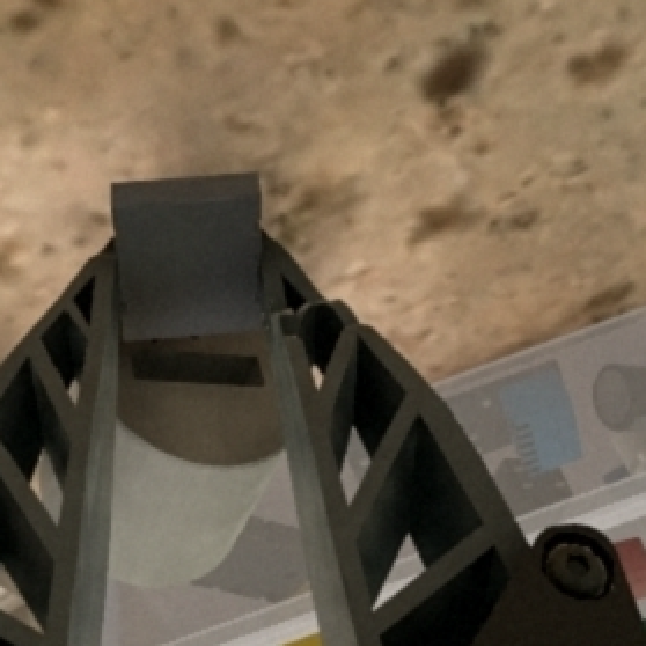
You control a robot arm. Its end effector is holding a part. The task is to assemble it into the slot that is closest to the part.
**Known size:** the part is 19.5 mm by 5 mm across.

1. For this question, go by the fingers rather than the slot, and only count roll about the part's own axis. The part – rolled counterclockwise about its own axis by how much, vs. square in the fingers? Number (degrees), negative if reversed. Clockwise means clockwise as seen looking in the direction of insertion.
1

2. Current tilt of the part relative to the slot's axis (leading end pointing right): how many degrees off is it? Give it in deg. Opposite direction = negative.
18

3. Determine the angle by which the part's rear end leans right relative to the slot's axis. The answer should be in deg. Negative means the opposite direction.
-18

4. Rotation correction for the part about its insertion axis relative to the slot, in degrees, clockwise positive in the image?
-6

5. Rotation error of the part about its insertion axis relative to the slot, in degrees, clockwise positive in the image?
+6

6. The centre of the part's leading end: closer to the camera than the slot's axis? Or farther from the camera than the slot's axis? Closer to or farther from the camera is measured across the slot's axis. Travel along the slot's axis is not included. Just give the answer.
Farther

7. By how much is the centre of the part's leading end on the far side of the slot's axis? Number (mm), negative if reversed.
1.6

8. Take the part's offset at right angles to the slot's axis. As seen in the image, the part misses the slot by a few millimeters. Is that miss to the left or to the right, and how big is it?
To the left, 2.6 mm

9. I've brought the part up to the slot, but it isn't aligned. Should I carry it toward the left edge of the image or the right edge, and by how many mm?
The right edge, 2.6 mm

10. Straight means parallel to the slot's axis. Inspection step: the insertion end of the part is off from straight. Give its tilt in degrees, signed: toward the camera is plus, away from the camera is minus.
-8°

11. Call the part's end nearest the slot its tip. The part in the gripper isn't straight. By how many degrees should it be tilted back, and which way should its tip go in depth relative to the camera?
8°, tip toward the camera
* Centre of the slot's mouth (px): [198, 367]
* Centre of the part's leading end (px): [192, 338]
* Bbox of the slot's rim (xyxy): [129, 347, 266, 387]
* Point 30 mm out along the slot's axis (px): [269, 216]
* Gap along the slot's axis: 3.2 mm
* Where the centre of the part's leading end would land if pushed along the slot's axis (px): [185, 352]
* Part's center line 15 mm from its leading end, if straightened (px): [225, 264]
